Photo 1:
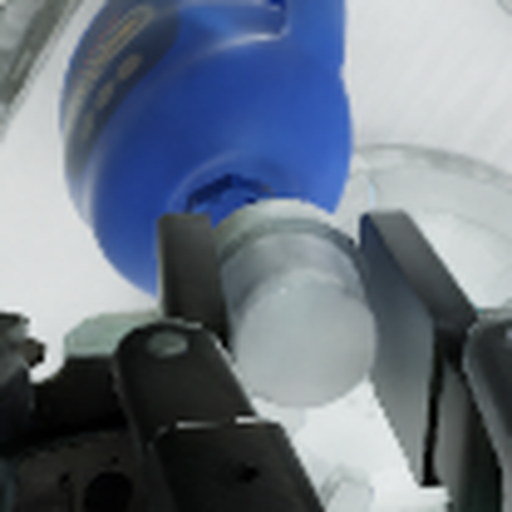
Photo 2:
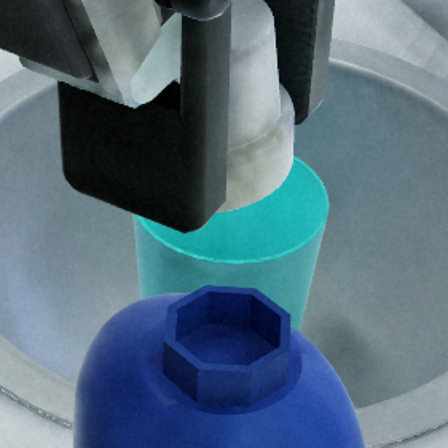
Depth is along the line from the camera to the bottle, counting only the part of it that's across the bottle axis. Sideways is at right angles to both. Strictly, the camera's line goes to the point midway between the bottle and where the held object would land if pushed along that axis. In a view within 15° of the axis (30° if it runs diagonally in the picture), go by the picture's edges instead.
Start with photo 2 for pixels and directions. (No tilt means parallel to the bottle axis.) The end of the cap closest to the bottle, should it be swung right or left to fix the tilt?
It should be swung left.
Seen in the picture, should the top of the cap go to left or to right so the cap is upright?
right
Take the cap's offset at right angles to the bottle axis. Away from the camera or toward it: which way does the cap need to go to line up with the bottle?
toward
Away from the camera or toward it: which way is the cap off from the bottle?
away
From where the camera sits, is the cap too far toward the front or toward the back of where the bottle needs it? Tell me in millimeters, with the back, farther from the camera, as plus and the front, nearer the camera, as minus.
+4.2 mm
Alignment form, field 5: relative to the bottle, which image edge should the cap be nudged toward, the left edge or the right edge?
Right edge
